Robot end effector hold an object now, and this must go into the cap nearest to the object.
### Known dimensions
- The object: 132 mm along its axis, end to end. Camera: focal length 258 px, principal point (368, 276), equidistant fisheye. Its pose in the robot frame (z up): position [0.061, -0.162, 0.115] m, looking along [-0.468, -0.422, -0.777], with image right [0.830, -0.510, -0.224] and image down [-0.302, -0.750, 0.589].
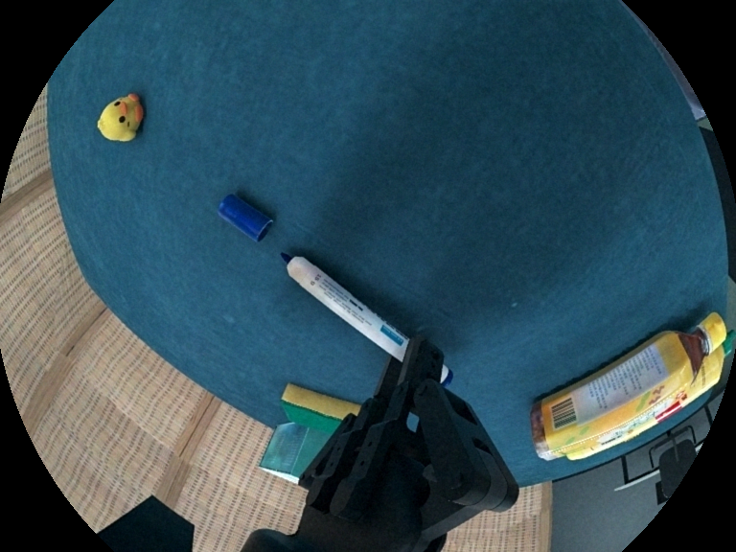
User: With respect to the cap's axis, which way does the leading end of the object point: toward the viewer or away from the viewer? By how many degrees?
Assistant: 5 deg away
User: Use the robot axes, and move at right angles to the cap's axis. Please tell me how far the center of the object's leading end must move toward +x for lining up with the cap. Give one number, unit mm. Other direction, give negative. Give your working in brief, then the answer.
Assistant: Move toward the bottom of the picture ≈ -5.3 mm, along [-0.66, -0.31, 0.69]
Move away from the viewer ≈ -7.5 mm, along [-0.62, -0.29, -0.73]
x: -5.3 × -0.66 + -7.5 × -0.62 = 8.1 mm
=> +8.1
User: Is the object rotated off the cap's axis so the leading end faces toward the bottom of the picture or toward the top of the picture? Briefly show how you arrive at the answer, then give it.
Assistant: Leading end at (281, 253)
50 mm back along its center line: (347, 306)
If it were straight, that would be at (351, 299)
The difference has a component of 7.7 px toward the bottom of the picture
At about 1.69 px/mm, that's 7.7 / 1.69 = 4.6 mm
Its back end leans asin(4.6 / 50) = 5° that way, so its leading end points toward the top of the picture
=> up
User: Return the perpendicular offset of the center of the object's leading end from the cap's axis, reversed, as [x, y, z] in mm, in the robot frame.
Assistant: [8.2, 3.9, 1.8]
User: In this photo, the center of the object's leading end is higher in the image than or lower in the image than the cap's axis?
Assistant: lower
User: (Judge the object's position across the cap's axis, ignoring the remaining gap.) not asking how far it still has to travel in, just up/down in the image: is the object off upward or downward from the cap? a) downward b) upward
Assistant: a
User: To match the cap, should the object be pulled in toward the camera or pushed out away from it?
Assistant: Pulled in
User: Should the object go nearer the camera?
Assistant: Yes
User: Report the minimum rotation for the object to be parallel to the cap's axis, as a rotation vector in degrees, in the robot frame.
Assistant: [7, 3, 0]
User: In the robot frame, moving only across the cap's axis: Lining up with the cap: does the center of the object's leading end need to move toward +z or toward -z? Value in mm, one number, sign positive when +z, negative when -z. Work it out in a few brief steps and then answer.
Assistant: Move toward the bottom of the picture ≈ -5.3 mm, along [-0.66, -0.31, 0.69]
Move away from the viewer ≈ -7.5 mm, along [-0.62, -0.29, -0.73]
z: -5.3 × 0.69 + -7.5 × -0.73 = 1.8 mm
=> +1.8
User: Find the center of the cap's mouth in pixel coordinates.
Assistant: (265, 231)
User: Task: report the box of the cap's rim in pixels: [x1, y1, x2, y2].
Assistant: [257, 221, 272, 241]
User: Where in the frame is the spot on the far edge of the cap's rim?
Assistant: (267, 233)
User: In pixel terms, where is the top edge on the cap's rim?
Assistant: (271, 221)
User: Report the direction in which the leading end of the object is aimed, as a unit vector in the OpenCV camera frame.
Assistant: [-0.78, -0.62, -0.08]
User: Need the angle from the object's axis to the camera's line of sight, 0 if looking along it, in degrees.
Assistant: 77
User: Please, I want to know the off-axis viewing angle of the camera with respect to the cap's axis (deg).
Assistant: 76
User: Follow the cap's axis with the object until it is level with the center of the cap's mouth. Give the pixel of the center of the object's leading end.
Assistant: (262, 240)
